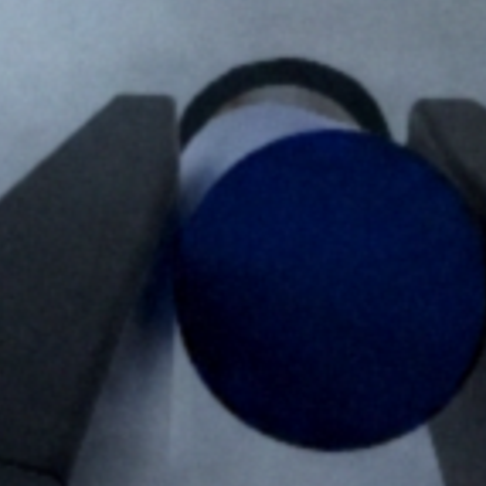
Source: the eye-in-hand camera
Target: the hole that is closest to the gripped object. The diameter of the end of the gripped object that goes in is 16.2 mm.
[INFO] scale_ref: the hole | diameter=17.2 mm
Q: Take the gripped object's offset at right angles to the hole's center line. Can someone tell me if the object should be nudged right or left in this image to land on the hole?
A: It should be nudged right.

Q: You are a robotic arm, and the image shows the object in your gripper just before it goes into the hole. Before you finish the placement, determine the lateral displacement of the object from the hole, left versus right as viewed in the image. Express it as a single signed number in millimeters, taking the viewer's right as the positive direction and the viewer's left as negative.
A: -1.7 mm

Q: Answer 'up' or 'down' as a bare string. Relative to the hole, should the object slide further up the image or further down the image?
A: down

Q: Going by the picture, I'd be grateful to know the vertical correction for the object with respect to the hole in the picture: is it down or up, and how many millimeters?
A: Down, 1.0 mm

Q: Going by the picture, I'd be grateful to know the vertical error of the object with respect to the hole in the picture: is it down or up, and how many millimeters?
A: Up, 1.0 mm

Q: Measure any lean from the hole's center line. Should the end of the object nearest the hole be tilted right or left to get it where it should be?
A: right

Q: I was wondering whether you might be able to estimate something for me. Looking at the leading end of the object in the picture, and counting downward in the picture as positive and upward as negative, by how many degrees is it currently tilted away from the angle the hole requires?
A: +5°

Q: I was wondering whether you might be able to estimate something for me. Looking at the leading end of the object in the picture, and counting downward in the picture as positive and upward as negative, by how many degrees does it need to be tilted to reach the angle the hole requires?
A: -5°

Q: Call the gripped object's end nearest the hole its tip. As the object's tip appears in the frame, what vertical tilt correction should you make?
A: Tip tilted up
